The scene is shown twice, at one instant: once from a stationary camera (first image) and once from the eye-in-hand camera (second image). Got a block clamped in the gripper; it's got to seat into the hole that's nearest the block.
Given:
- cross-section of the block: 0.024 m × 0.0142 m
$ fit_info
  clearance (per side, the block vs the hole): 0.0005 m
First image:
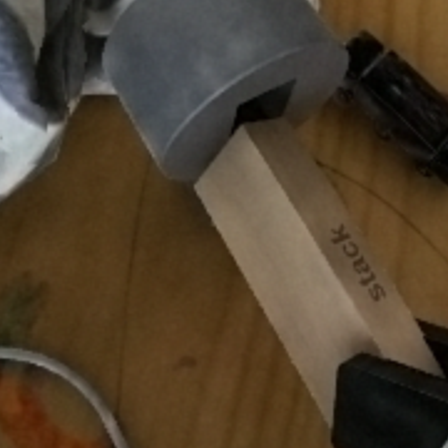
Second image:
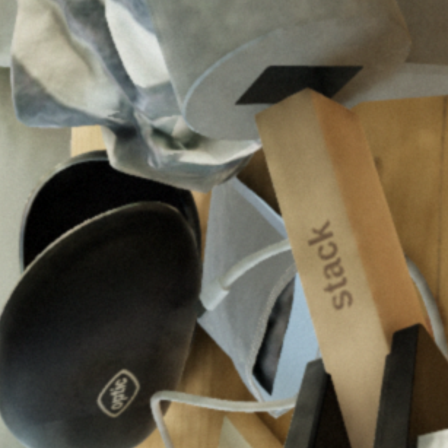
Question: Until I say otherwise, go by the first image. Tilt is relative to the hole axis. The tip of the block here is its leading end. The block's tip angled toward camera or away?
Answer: away
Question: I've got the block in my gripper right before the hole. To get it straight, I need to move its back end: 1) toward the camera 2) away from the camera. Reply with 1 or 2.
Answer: 2
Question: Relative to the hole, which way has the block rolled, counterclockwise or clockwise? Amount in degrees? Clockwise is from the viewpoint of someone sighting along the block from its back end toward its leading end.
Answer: 27 degrees clockwise
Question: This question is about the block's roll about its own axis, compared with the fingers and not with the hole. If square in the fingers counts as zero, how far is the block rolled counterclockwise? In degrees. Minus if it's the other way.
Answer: +1
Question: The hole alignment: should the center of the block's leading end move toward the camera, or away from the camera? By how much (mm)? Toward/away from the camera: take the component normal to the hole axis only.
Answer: 2 mm toward
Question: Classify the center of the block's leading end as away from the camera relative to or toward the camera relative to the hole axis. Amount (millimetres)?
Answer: 2 mm away
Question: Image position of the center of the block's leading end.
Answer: (237,151)
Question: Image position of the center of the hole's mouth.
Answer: (259,118)
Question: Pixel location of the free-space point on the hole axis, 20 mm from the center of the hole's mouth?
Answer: (306,191)
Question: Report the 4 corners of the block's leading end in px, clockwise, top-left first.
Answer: (240,122), (286,115), (235,176), (191,186)
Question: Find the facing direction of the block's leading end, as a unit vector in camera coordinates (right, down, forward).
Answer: [-0.45, -0.81, 0.38]
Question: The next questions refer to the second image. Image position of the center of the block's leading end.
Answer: (308,113)
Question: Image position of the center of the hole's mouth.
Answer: (300,85)
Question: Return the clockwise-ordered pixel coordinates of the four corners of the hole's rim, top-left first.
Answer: (268,65), (364,66), (327,102), (233,104)
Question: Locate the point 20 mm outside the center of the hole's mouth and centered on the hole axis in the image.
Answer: (332,169)
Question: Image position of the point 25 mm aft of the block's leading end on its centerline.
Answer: (339,218)
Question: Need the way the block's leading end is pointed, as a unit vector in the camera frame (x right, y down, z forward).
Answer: [-0.29, -0.92, 0.26]
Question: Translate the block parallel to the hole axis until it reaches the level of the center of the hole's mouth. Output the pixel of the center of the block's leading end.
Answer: (303,101)
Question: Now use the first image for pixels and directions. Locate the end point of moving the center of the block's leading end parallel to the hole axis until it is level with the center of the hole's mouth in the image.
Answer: (230,140)
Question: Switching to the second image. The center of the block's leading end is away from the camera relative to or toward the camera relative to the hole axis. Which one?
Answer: Away
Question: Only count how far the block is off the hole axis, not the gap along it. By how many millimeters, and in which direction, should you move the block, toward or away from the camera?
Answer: 9 mm toward the camera
